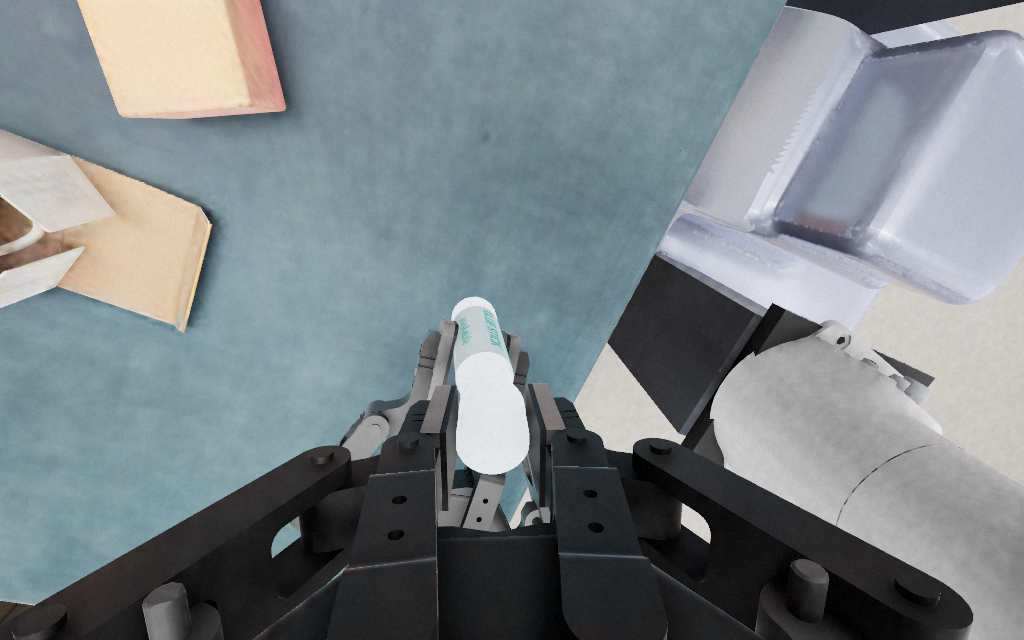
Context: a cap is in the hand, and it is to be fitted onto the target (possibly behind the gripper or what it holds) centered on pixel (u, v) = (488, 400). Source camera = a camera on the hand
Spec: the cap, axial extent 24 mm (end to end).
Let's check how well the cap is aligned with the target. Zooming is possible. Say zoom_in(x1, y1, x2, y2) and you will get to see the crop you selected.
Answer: zoom_in(410, 330, 540, 460)
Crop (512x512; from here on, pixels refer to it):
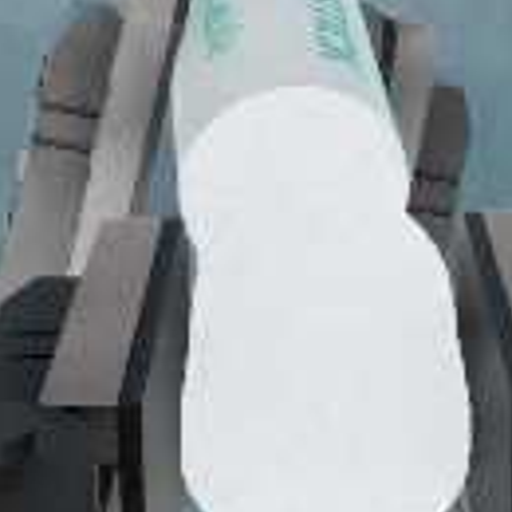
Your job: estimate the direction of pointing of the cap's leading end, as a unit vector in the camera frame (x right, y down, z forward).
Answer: [-0.05, -0.28, 0.96]
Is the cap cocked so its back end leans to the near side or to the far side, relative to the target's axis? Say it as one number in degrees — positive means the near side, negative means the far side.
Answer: +6
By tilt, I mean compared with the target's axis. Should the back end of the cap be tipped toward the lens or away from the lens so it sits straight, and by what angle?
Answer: Away from the lens, 6°
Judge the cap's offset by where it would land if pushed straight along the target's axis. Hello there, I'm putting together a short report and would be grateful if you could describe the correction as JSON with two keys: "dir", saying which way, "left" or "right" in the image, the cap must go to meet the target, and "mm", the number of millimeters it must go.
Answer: {"dir": "left", "mm": 0.6}
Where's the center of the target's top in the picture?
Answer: [310, 279]
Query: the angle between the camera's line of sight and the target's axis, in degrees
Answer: 32 degrees
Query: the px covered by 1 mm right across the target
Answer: 10.9
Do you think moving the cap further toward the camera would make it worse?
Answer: No
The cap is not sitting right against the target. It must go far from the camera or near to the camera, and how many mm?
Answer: Near to the camera, by 1.9 mm.
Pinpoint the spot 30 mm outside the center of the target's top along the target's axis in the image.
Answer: [348, 485]
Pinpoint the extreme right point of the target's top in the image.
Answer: [419, 257]
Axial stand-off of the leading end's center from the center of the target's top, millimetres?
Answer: 1.9 mm
